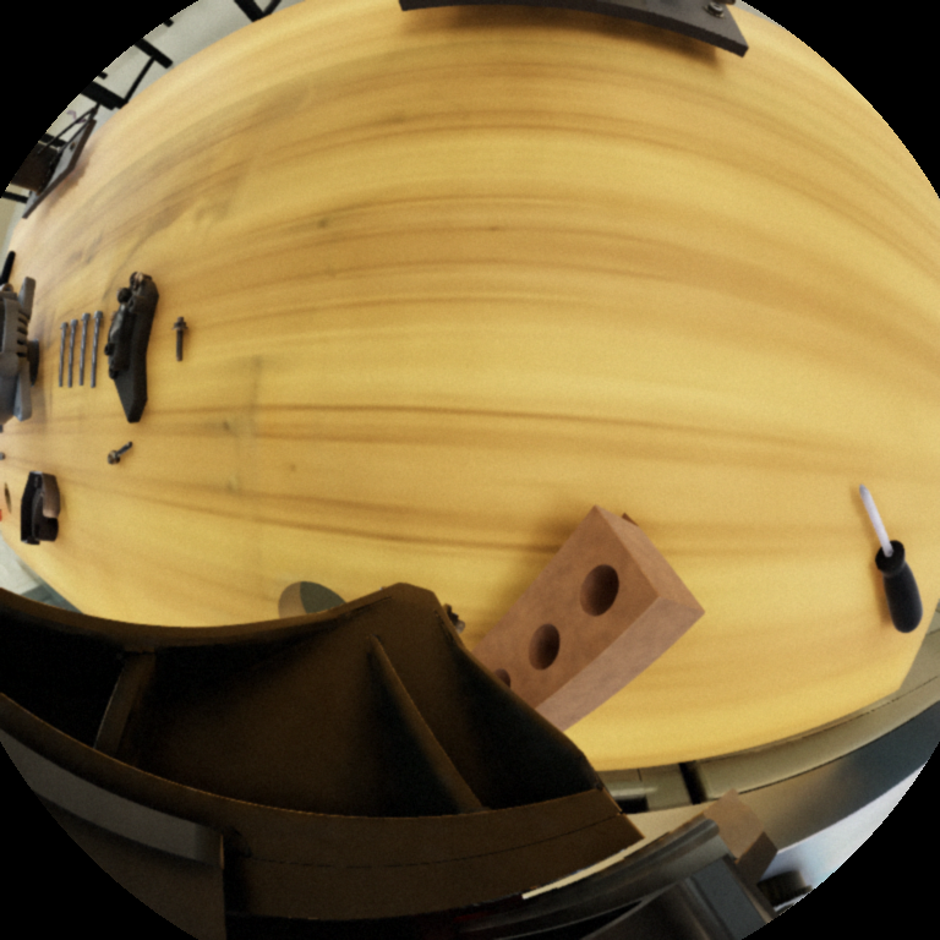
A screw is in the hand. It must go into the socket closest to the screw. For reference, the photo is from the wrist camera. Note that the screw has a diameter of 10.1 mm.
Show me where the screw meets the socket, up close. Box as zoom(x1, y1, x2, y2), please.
zoom(380, 550, 570, 740)
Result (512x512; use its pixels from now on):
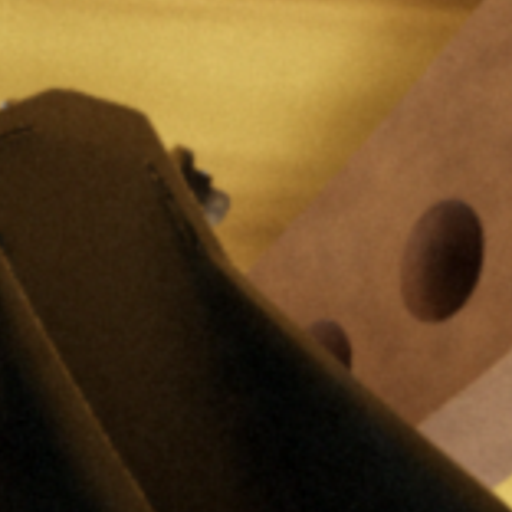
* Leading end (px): (223, 210)
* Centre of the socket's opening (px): (440, 260)
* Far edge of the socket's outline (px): (402, 252)
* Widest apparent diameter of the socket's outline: 128 px
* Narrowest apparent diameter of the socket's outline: 80 px
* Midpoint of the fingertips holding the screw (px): (17, 114)
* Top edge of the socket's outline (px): (455, 198)
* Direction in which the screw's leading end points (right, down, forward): [0.87, 0.47, 0.15]
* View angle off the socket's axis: 52°
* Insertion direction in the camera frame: [0.86, 0.40, 0.32]
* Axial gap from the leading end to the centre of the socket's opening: 27 mm
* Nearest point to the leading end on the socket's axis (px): (244, 214)
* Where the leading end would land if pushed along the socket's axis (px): (413, 257)
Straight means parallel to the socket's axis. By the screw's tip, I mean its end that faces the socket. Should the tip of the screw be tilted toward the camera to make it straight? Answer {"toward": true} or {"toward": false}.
{"toward": false}
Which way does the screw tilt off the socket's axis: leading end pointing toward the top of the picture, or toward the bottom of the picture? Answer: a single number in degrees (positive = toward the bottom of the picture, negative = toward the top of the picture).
+7
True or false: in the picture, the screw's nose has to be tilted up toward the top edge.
True
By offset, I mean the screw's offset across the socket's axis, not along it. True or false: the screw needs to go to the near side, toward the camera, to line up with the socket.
True
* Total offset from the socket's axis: 5 mm
